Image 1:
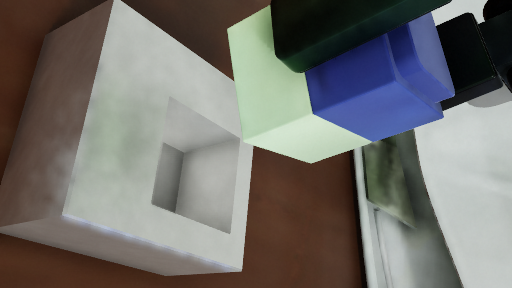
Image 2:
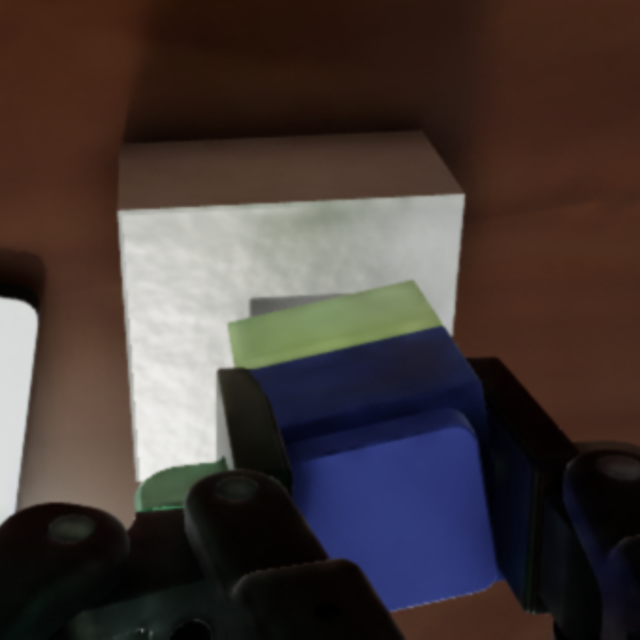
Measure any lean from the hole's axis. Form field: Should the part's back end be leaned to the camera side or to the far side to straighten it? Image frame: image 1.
The back end should be leaned 4° to the camera side.
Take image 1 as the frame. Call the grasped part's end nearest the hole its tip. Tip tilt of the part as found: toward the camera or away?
As found, the tip is tilted 4° toward the camera.
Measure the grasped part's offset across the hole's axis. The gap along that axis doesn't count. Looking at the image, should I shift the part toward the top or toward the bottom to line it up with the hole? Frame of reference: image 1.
Shift it toward the bottom of the image.
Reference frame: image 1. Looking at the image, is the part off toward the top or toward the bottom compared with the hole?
It's off toward the top of the image.
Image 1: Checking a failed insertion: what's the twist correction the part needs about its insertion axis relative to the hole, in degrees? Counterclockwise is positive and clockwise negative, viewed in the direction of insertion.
-11°
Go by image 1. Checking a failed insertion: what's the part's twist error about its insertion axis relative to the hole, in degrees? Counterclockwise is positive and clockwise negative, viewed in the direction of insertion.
11°
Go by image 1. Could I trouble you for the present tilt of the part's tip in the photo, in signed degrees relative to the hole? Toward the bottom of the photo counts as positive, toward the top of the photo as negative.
+7°
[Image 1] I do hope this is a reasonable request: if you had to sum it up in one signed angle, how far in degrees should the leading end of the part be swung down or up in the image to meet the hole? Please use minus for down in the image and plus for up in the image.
+7°
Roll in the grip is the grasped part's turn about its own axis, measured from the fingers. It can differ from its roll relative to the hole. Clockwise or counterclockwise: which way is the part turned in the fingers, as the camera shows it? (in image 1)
counterclockwise
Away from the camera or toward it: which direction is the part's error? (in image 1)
Away from the camera.
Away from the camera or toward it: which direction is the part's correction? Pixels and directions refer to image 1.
Toward the camera.
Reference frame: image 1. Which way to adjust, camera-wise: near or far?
Near.
